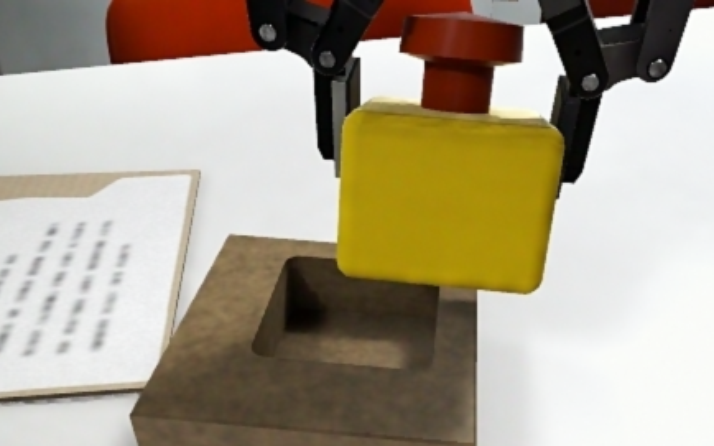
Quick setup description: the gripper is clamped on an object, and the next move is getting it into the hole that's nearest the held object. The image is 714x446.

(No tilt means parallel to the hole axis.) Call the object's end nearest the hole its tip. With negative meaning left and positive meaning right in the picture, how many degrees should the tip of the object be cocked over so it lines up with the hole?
2°
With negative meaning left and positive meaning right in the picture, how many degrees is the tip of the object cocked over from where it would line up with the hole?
-2°
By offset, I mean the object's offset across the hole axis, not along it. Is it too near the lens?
Yes
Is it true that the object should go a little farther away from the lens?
Yes
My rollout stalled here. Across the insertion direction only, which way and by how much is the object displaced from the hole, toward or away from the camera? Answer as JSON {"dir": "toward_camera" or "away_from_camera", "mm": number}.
{"dir": "toward_camera", "mm": 9.0}
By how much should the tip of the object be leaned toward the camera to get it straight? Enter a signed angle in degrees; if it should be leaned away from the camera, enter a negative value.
-16°
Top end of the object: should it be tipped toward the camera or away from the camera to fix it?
toward
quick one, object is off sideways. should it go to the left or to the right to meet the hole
to the left
